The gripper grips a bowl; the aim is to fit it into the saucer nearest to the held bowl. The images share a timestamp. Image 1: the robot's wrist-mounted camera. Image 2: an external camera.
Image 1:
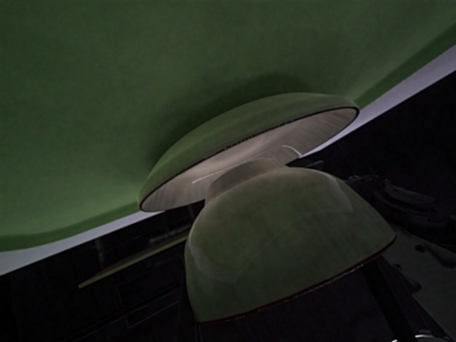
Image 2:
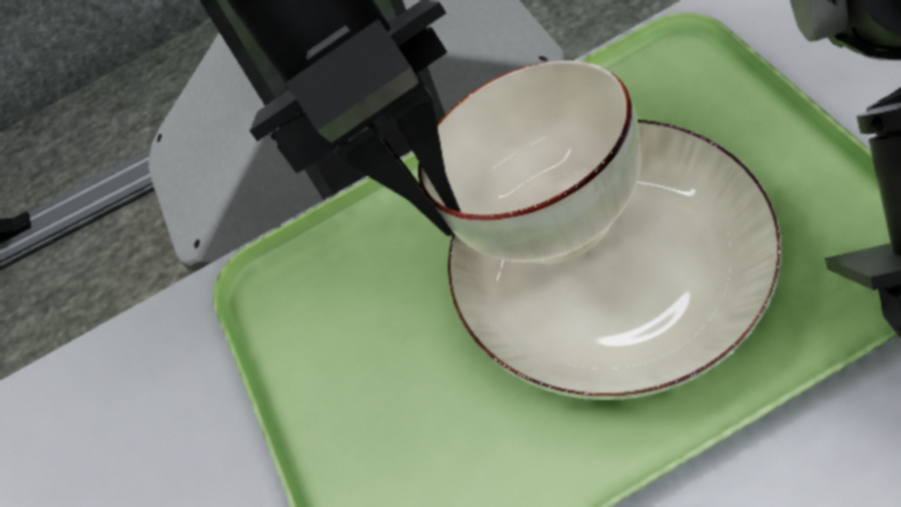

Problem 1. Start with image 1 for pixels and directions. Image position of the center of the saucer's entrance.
[247, 171]
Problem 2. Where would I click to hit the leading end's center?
[243, 180]
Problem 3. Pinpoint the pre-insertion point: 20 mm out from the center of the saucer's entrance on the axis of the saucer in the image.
[257, 192]
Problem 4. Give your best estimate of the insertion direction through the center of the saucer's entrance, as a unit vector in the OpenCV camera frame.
[-0.39, -0.90, 0.18]
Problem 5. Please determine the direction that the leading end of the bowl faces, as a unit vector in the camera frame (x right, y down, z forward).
[-0.36, -0.83, 0.42]
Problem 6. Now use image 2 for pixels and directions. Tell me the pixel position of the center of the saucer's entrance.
[606, 244]
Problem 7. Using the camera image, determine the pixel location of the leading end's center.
[561, 224]
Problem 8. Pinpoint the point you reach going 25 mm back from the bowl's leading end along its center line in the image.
[547, 193]
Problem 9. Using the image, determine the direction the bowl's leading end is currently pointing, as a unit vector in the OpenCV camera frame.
[0.40, 0.64, 0.66]
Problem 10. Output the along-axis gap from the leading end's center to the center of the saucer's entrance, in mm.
8.1
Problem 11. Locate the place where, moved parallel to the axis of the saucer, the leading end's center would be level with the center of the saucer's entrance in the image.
[563, 232]
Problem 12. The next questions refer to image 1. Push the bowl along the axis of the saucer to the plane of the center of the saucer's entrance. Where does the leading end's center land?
[238, 170]
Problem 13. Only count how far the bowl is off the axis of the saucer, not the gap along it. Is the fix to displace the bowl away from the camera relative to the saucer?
Yes
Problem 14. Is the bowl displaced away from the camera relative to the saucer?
No
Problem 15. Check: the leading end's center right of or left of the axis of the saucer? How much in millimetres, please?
6.4 mm left
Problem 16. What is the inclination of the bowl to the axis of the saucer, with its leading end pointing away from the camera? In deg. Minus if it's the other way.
+14
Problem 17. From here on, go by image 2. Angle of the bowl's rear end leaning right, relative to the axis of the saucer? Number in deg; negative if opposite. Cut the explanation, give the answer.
-9
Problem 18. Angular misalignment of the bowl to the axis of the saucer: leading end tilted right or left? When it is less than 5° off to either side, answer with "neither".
Right
